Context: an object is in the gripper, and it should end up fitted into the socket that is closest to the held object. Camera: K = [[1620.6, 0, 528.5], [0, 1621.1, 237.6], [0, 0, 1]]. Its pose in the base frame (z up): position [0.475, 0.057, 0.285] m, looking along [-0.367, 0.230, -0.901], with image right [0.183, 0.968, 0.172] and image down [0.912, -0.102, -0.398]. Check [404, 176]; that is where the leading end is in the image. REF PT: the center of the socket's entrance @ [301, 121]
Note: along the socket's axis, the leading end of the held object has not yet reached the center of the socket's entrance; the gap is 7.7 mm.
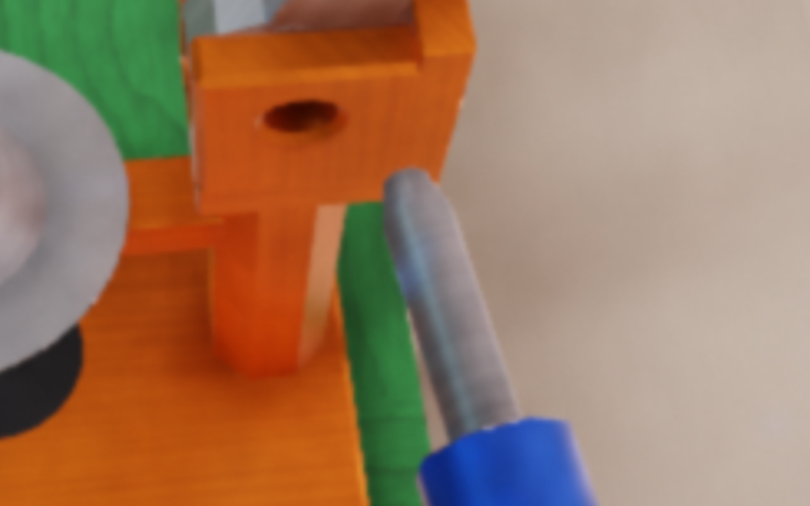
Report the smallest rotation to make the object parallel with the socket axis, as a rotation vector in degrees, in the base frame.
[0, 3, -7]

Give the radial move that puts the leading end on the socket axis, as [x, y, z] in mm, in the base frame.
[-0.1, -7.4, -3.8]

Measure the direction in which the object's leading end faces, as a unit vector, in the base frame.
[-0.99, -0.12, -0.03]

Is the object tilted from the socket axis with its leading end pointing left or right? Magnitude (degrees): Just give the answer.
Left, 7°

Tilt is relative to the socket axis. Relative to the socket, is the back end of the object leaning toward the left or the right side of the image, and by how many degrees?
Toward the right side, 7 degrees

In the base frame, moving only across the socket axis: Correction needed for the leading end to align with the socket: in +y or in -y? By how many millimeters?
-y, 7.4 mm

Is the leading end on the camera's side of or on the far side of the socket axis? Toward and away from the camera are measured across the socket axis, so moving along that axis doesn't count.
Camera's side

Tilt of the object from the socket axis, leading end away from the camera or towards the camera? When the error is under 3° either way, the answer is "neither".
neither

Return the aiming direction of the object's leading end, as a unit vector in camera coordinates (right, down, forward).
[-0.31, -0.88, 0.37]

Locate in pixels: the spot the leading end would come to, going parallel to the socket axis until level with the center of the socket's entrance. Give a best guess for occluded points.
[390, 94]

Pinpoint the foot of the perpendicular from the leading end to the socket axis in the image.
[313, 203]

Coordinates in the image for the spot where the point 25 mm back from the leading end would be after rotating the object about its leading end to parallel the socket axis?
[453, 467]
